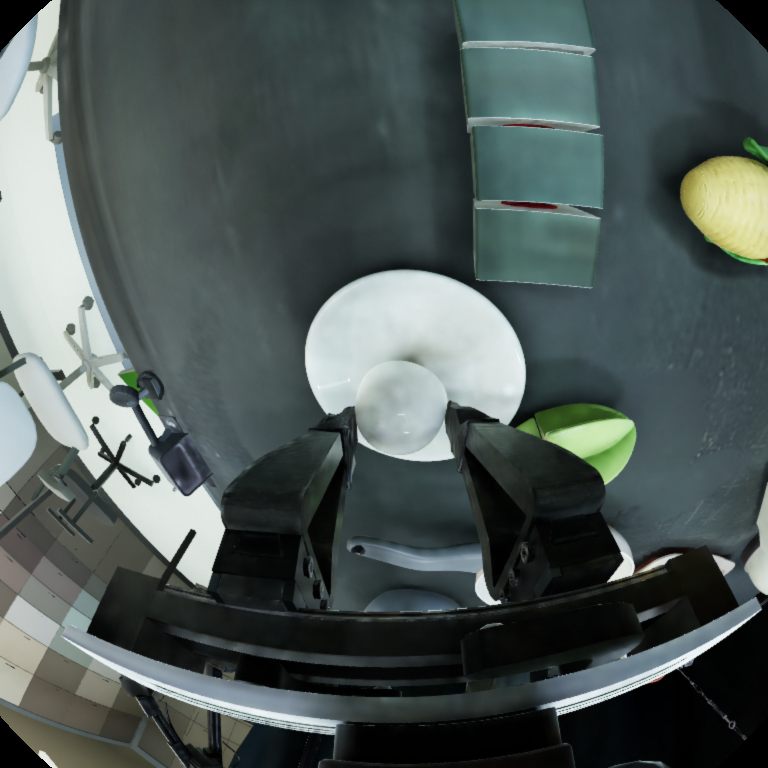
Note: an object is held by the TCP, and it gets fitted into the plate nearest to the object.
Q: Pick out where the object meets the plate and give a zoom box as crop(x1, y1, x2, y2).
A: crop(210, 170, 560, 520)
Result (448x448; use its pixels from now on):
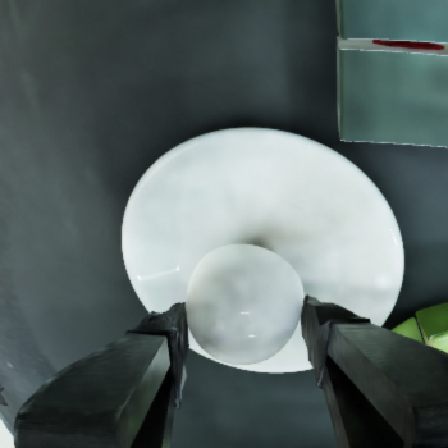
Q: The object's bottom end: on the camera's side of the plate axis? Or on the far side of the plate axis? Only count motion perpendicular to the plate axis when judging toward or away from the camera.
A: Far side
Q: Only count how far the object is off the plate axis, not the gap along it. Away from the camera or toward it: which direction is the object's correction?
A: Toward the camera.
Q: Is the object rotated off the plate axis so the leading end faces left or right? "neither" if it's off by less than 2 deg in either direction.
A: neither
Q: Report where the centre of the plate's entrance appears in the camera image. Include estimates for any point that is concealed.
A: (254, 271)
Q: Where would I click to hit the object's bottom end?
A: (247, 291)
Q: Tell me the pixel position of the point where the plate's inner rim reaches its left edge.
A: (132, 236)
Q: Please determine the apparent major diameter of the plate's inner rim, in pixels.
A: 257
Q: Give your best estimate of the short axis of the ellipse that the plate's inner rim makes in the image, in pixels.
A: 211
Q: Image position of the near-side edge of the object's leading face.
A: (260, 245)
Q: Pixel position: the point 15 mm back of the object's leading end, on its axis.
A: (238, 320)
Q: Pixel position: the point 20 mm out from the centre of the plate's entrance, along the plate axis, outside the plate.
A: (244, 307)
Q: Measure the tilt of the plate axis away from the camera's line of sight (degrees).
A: 35
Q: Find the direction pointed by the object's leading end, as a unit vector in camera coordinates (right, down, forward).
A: [0.22, -0.56, 0.80]
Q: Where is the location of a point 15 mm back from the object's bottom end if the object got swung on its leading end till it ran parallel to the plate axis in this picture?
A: (238, 320)
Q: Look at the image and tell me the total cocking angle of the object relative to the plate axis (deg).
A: 1
